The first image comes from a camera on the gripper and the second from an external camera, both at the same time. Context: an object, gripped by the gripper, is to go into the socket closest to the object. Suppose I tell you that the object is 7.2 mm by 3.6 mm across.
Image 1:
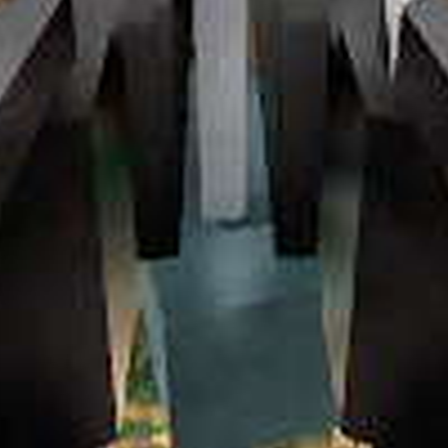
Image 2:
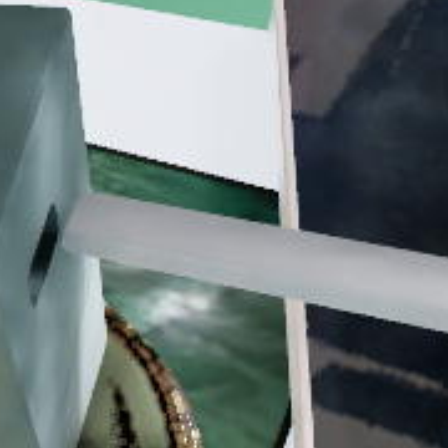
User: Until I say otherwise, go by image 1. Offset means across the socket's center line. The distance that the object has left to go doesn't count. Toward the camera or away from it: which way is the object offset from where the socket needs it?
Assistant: Toward
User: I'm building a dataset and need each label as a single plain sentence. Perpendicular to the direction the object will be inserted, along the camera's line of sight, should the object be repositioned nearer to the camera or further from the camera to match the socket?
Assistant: It should be repositioned further from the camera.
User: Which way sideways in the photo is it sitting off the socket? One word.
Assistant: left
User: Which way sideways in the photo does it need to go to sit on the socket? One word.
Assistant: right
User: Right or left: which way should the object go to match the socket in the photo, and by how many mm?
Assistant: Right, 4.0 mm
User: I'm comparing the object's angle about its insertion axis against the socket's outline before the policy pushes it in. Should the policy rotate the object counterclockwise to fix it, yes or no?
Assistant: Yes.
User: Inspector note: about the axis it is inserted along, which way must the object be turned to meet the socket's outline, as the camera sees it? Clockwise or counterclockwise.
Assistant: counterclockwise
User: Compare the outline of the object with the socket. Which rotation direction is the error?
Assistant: Clockwise
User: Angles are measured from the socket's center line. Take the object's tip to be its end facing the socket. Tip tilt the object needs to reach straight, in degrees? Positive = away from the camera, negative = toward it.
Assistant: +4.2°
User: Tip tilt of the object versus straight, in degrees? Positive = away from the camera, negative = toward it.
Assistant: -4.2°
